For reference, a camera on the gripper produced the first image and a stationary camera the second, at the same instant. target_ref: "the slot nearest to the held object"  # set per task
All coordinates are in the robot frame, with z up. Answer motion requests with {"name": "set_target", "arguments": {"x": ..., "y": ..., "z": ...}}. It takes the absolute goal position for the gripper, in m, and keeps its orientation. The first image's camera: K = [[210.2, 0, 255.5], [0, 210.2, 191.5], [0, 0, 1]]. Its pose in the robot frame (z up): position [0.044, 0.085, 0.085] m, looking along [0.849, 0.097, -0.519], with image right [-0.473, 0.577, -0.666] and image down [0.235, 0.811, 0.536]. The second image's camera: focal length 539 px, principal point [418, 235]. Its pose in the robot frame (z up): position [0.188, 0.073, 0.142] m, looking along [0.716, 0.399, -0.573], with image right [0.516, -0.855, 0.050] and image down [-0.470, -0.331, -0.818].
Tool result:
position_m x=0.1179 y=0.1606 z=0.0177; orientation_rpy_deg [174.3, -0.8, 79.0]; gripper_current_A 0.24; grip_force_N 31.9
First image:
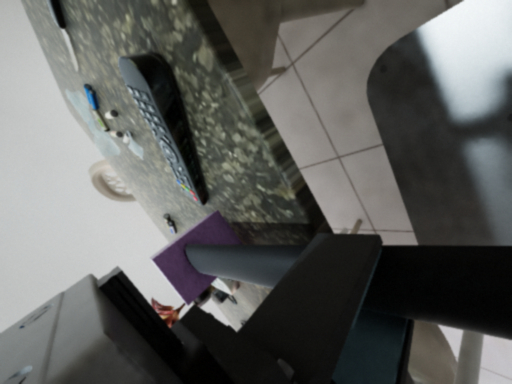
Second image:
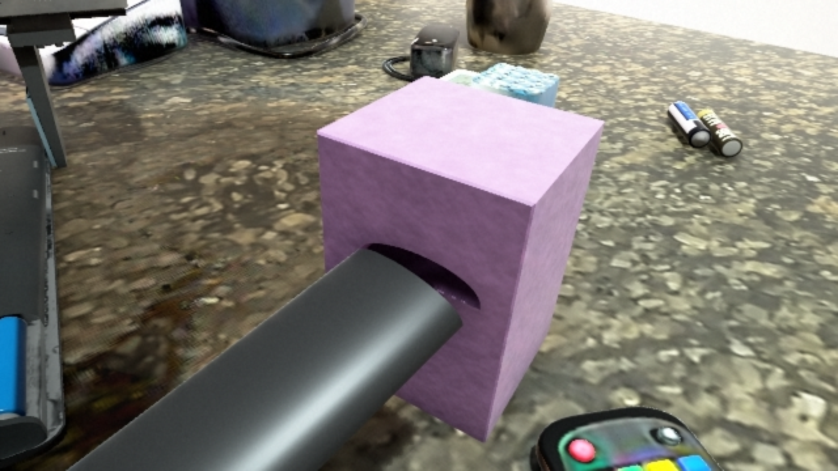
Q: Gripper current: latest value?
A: 0.24 A
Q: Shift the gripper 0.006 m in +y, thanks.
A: {"name": "set_target", "arguments": {"x": 0.1179, "y": 0.1666, "z": 0.0177}}
